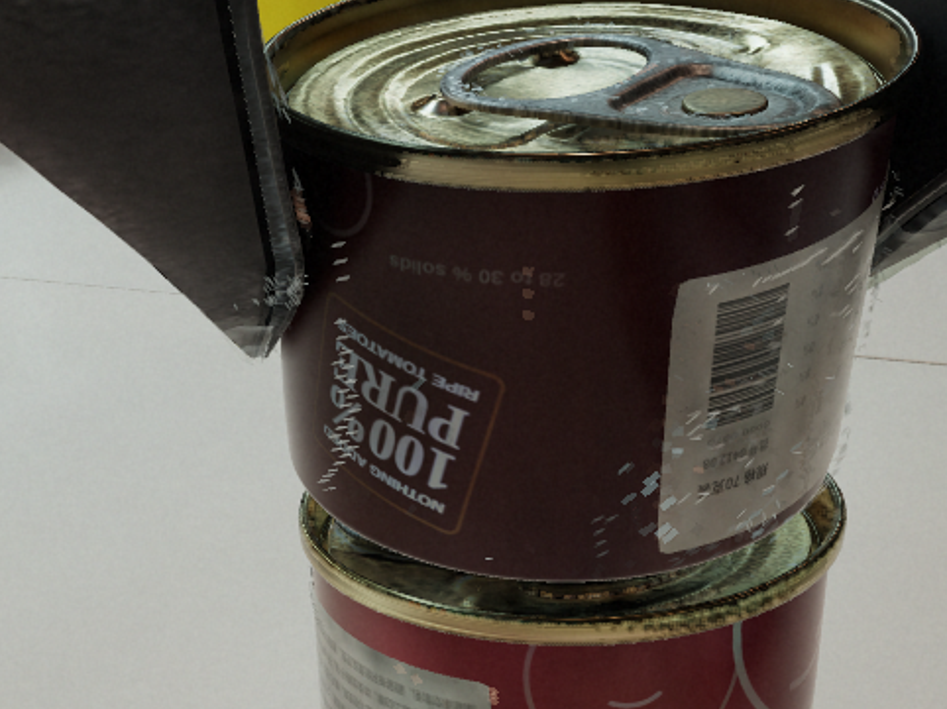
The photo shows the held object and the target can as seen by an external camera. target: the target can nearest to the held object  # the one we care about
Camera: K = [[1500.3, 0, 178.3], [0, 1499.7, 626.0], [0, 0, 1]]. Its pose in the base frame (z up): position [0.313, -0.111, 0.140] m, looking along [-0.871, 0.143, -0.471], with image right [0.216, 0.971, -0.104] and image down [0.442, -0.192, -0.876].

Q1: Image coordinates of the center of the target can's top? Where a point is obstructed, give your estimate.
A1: (561, 493)
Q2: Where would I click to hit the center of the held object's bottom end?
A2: (555, 445)
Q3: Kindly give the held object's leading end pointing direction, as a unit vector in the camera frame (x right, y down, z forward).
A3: [0.10, 0.80, 0.59]
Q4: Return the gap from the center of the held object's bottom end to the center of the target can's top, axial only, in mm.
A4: 7 mm
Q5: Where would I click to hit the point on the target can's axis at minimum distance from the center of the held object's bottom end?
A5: (562, 434)
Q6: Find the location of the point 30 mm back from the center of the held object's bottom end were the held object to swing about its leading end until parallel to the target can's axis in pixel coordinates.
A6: (560, 135)
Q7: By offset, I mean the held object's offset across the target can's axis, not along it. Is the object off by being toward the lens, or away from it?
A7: Toward the lens, 3 mm.
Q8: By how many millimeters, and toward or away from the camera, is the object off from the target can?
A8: 3 mm toward the camera.
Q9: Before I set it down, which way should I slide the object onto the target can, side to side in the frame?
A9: Right
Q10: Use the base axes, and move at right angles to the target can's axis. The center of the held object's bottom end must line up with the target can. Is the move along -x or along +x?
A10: -x
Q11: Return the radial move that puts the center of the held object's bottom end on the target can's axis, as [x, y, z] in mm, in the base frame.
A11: [-2.4, 1.8, 0.0]
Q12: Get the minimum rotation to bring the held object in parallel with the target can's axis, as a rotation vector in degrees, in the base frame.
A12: [-1, -8, 0]
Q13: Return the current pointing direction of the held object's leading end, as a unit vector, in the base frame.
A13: [-0.14, 0.02, -0.99]
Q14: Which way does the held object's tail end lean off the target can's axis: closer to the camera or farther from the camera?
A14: Closer
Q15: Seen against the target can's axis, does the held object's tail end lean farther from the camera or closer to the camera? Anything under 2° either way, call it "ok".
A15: Closer
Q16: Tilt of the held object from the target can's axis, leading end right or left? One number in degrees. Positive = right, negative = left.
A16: -2
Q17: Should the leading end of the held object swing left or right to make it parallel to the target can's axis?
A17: Right
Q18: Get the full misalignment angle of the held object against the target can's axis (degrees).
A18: 8°
